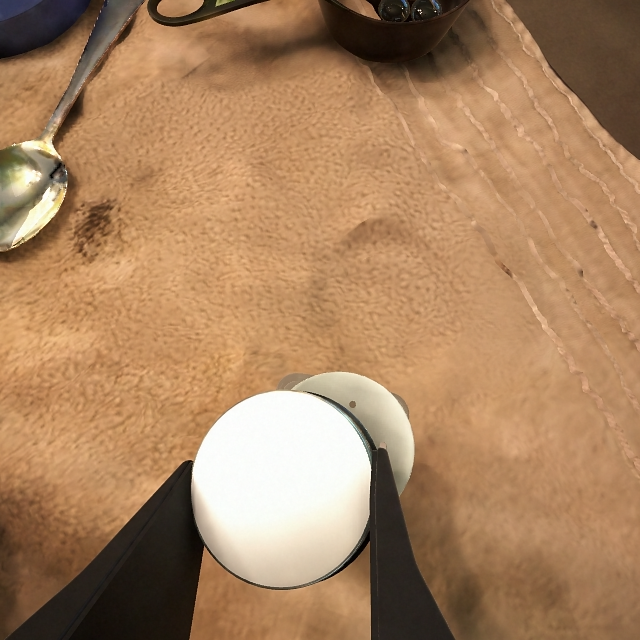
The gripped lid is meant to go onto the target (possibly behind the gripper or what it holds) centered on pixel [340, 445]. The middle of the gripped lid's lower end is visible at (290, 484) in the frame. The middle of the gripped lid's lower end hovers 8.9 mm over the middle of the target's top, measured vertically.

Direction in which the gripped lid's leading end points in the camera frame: [0.18, 0.26, 0.95]
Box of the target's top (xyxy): [264, 371, 414, 525]
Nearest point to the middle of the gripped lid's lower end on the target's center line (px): (343, 442)
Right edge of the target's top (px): (415, 445)
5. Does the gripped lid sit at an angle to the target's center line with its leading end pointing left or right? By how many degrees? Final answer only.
Right, 13 degrees
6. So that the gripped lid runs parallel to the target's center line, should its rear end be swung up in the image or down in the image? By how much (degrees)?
Up, 2 degrees
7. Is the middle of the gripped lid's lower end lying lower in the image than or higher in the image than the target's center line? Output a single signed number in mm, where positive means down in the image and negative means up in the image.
9.6
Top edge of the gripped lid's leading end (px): (291, 390)
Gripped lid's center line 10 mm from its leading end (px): (279, 485)
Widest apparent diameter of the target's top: 155 px
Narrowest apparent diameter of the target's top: 150 px
